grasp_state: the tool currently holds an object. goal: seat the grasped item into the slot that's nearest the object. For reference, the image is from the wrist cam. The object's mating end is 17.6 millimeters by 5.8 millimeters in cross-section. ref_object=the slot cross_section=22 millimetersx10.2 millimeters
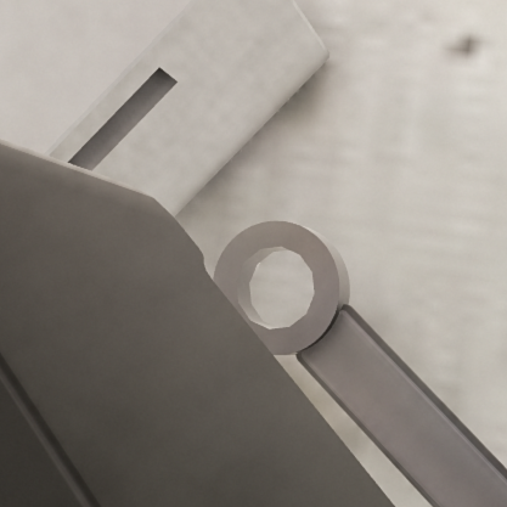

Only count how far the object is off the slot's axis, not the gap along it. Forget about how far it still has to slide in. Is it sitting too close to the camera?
Yes
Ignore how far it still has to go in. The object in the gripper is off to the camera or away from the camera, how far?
To the camera, 7.2 mm.
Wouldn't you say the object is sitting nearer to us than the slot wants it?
Yes
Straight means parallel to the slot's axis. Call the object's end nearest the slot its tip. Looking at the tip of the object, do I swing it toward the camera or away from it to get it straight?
Toward
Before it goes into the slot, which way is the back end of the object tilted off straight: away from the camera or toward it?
The back end is tilted 3° toward the camera.
